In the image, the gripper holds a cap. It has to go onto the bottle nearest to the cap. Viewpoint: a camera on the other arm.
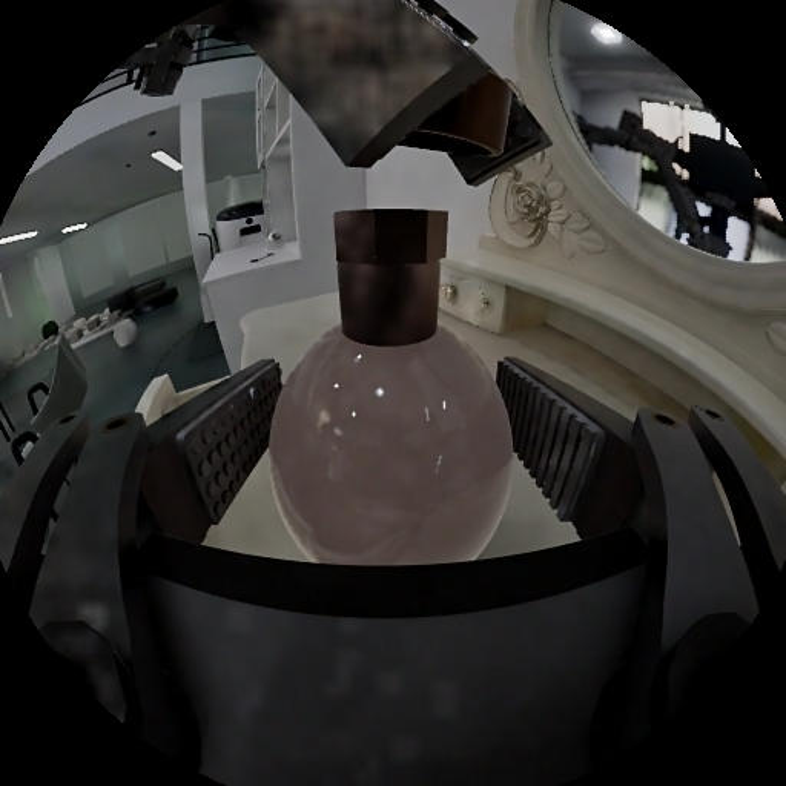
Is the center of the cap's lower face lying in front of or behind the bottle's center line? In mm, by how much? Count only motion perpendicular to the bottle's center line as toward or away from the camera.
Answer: Unclear from this view: probably between 12 mm in front and 10 mm behind. A closer look or another angle would help.
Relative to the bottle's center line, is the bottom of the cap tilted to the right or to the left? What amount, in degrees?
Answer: 7 deg left
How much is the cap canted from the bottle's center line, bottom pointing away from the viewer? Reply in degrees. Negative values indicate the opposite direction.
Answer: 5
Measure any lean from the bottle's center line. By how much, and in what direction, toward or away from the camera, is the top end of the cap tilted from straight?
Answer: 5° toward the camera
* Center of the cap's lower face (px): (425, 142)
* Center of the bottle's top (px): (388, 208)
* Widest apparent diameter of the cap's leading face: 155 px
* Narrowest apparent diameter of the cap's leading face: 21 px
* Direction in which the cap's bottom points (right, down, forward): [-0.11, 0.75, 0.66]
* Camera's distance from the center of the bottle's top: 6.3 cm
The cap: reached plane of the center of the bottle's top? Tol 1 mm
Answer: No
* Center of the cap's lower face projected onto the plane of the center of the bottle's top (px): (425, 209)
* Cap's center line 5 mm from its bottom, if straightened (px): (425, 120)
